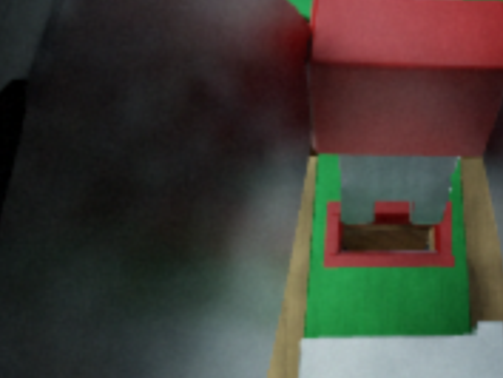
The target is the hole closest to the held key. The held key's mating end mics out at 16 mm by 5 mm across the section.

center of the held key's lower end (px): (390, 217)
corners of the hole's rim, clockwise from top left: (341, 215), (436, 215), (437, 251), (339, 251)

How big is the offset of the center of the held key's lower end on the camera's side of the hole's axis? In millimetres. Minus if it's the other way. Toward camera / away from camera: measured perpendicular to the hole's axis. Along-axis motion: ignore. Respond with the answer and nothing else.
2.4

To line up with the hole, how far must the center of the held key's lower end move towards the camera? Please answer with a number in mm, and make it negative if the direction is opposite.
-2.4

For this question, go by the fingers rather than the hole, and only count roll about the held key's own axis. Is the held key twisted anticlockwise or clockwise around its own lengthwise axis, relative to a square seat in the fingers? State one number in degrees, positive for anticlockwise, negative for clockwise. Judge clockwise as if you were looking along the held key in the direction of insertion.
1.4
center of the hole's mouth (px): (389, 233)
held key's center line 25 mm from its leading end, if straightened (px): (400, 147)
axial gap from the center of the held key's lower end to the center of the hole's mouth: 13.6 mm

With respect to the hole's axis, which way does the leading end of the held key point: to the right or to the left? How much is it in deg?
right, 0.5°
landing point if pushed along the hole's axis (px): (386, 246)
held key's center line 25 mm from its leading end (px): (399, 146)
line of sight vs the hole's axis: 20.1°
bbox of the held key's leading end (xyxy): [346, 206, 434, 227]
